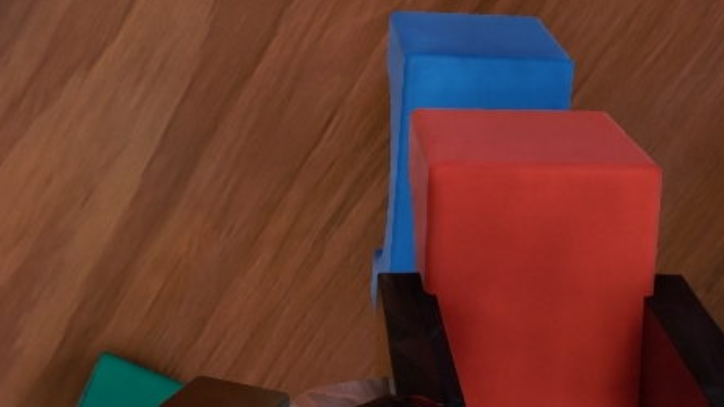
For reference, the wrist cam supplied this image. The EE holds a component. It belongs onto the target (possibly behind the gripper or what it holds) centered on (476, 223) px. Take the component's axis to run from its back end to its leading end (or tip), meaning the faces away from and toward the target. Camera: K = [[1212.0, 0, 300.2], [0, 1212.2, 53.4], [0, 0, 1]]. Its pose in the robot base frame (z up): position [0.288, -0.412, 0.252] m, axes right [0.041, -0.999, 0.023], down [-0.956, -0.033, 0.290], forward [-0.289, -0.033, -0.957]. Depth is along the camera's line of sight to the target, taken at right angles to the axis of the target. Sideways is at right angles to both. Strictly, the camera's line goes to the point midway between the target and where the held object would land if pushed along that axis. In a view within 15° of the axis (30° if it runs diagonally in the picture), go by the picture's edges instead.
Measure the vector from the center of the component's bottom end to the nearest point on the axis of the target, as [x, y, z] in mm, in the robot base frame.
[0.4, -0.7, 0.0]

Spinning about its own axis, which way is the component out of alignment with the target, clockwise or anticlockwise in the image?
It's out anticlockwise.

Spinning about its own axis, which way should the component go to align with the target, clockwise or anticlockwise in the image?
It should go clockwise.

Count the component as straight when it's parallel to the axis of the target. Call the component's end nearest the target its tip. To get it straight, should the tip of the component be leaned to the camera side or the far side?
Lean it 6° to the camera side.

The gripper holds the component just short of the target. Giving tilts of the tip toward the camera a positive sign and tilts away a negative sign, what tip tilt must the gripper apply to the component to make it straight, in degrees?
+6°

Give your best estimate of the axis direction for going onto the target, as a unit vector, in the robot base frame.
[0.00, 0.00, -1.00]

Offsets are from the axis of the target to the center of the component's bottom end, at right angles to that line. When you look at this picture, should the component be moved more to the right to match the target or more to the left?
right

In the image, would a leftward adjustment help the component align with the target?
No

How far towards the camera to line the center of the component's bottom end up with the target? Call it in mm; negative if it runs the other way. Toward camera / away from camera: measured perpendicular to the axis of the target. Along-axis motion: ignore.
0

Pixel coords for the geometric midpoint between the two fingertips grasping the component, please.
[521, 339]

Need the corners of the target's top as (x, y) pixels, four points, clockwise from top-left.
[404, 54], [577, 60], [542, 377], [383, 373]

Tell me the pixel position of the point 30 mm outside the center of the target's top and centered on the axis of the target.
[508, 307]

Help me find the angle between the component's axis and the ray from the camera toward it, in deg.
24°

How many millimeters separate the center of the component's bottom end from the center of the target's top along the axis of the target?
26 mm

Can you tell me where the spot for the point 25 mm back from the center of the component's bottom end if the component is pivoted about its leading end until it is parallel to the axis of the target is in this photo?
[532, 388]

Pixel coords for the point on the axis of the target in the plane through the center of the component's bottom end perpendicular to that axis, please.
[504, 296]

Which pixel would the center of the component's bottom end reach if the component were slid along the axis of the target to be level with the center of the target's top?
[472, 225]
